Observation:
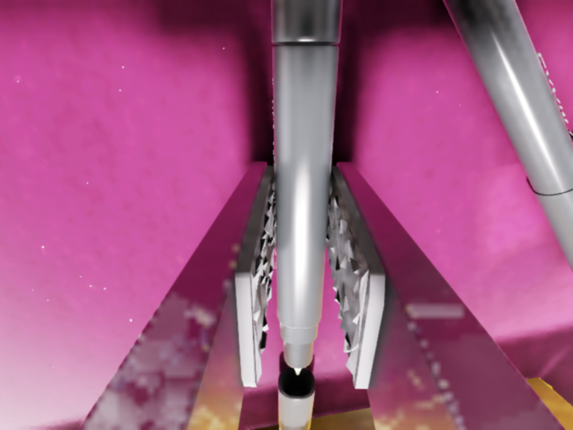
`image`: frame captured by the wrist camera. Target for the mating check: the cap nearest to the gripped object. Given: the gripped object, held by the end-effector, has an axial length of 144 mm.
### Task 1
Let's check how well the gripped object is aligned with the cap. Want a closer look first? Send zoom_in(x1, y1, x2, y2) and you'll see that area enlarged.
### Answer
zoom_in(250, 300, 380, 430)
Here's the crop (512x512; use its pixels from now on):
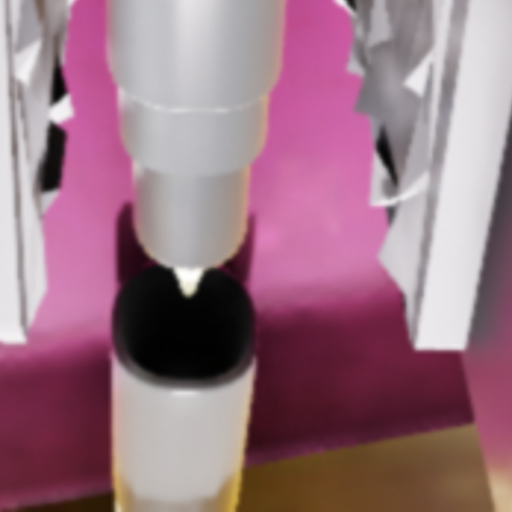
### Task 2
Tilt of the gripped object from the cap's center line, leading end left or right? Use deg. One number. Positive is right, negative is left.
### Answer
1
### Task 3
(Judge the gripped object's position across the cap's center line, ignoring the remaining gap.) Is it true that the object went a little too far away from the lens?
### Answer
Yes
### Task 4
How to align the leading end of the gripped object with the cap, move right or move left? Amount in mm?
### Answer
0 mm
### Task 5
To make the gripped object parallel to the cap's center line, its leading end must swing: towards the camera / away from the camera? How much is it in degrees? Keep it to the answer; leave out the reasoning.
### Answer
Towards, 1°
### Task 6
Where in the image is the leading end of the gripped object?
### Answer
(188, 290)
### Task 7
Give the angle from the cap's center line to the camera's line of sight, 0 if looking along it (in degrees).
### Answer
38°
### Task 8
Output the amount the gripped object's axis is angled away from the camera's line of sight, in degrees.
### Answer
37°
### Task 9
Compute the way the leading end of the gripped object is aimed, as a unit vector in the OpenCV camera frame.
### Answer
[0.00, 0.90, 0.44]
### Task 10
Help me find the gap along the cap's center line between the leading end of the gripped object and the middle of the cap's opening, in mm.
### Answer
1 mm
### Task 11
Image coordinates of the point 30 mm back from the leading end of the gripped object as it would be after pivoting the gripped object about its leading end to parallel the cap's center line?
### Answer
(202, 38)
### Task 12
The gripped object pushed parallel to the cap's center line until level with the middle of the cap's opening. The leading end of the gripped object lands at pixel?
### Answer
(188, 296)
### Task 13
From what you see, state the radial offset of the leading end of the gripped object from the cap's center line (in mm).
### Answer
2 mm
